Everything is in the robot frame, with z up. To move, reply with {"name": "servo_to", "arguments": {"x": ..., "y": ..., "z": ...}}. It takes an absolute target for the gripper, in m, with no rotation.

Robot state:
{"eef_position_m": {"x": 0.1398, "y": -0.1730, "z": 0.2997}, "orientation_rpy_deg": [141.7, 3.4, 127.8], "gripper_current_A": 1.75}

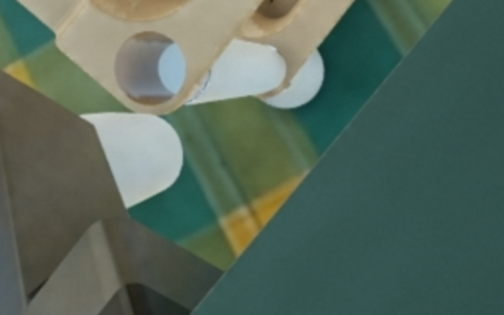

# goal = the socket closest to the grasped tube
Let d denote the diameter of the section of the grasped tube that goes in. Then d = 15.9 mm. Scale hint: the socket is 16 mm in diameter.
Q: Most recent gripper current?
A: 1.75 A

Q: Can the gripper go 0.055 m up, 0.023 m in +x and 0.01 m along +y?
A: {"name": "servo_to", "arguments": {"x": 0.1628, "y": -0.1630, "z": 0.3547}}
